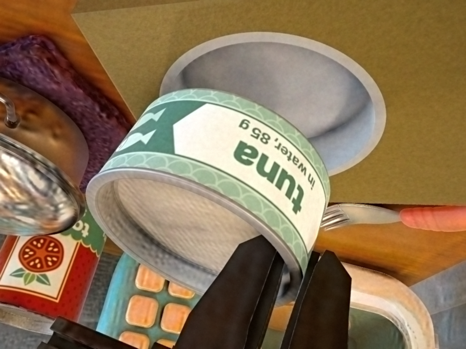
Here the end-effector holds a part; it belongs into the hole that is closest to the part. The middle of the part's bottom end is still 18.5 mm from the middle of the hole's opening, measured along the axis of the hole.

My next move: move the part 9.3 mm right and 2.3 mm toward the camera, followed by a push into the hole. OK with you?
No. Swing the part's back end 13° right and 3° away from the camera, pivoting on its leading end. Then make that move, and guide it straight in.
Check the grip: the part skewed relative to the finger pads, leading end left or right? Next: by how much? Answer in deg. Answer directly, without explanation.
Right, 1°
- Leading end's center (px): [232, 166]
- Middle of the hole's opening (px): [268, 122]
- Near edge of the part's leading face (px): [243, 95]
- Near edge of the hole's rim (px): [286, 43]
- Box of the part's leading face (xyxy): [142, 87, 331, 226]
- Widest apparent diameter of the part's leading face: 204 px
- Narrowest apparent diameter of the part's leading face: 118 px
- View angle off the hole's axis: 51°
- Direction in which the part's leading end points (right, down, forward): [0.38, -0.74, 0.56]
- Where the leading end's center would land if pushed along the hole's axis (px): [240, 121]
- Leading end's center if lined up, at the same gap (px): [261, 167]
